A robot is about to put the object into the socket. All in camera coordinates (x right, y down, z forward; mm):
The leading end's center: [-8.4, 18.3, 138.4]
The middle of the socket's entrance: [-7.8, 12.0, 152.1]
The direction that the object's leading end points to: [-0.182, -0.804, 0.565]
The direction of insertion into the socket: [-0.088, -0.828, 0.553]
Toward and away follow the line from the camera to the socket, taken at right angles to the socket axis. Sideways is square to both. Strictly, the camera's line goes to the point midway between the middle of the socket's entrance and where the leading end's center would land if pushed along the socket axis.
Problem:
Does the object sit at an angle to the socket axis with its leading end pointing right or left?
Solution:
left
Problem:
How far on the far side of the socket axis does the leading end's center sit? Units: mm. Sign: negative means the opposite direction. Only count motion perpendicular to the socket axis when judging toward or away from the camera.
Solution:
-7.9
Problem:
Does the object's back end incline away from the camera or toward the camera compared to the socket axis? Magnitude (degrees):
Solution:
toward, 1°
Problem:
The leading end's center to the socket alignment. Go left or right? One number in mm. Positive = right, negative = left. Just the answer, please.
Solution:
1.9
